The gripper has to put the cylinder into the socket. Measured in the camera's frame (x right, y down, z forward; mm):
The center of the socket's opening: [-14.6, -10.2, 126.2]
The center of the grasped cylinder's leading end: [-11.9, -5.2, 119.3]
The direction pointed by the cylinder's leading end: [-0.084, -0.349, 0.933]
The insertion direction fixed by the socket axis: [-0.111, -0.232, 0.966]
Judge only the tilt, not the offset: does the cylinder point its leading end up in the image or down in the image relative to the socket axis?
up
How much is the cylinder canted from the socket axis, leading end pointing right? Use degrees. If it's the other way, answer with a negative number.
+1.5
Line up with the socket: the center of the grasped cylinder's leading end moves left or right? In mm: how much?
2 mm left
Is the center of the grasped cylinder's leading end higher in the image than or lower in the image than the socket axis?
lower
